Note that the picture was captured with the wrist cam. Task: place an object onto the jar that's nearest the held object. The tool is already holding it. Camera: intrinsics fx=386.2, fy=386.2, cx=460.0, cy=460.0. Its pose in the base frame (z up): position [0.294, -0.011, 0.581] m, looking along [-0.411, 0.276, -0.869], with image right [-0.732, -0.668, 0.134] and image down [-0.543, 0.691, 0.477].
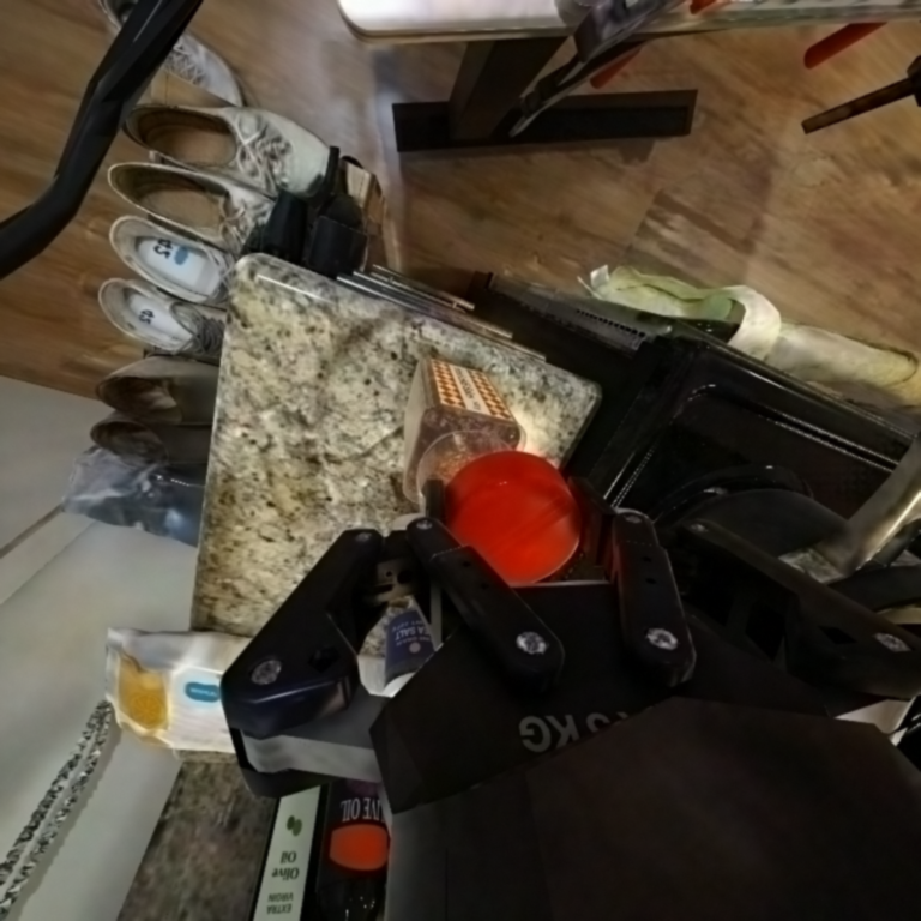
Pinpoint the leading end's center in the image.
[504, 507]
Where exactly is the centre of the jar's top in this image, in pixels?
[474, 500]
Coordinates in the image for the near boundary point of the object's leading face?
[486, 453]
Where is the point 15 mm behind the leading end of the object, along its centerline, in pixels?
[510, 528]
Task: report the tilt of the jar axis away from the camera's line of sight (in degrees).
36.0
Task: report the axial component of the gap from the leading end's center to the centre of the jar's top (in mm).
8.2
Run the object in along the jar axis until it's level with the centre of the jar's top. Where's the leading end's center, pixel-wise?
[500, 497]
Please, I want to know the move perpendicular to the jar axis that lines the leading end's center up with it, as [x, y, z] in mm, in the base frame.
[8.3, 8.9, 0.0]
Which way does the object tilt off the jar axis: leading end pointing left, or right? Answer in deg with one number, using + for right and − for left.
3.0
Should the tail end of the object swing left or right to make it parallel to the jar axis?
Right
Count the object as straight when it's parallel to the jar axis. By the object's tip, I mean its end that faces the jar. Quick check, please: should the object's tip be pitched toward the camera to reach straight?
Yes
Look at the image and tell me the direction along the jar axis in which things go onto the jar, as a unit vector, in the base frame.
[0.00, 0.00, -1.00]
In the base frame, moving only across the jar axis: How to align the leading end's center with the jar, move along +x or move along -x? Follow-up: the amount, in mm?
8.3 mm +x
